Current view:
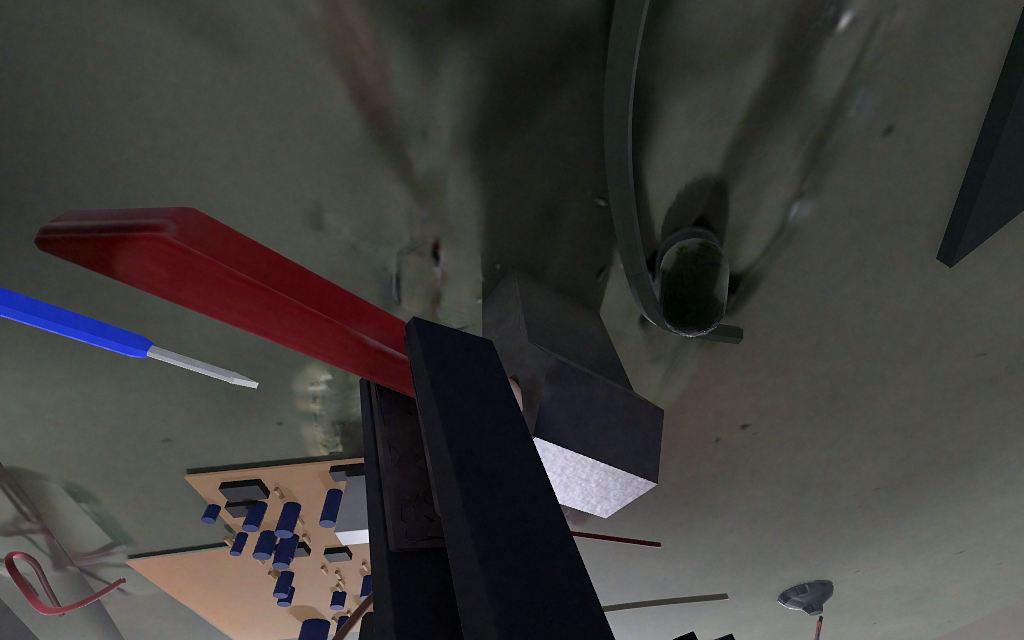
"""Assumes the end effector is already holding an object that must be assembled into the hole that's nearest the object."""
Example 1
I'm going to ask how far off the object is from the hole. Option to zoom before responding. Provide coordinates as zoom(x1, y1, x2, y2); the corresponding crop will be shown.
zoom(360, 230, 660, 530)
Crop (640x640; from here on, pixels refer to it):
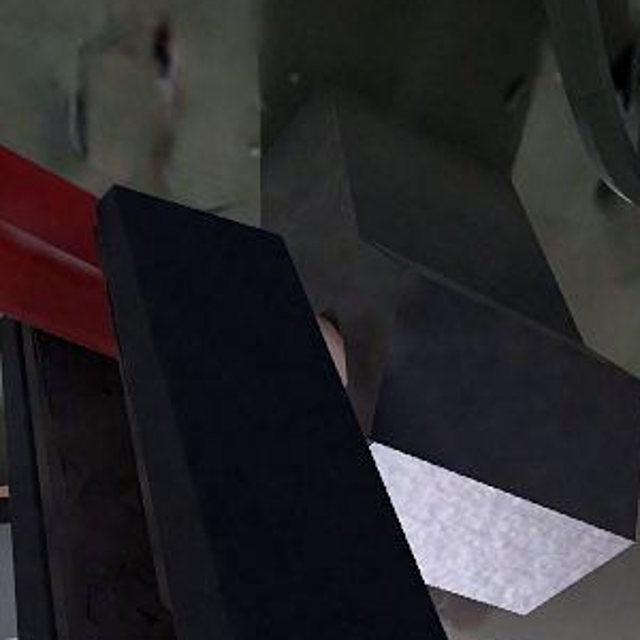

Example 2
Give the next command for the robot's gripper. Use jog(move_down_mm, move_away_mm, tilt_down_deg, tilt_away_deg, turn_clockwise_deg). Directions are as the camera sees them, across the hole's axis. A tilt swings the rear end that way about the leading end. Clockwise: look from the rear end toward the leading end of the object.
jog(-0.1, 9.0, 1, 0, 0)
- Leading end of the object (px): [333, 378]
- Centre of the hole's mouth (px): [308, 367]
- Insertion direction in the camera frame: [0.82, 0.41, 0.40]
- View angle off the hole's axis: 63°
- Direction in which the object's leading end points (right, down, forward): [0.81, 0.43, 0.40]
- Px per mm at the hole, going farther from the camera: 3.1

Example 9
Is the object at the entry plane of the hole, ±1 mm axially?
Yes
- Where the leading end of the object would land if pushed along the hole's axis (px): [335, 379]
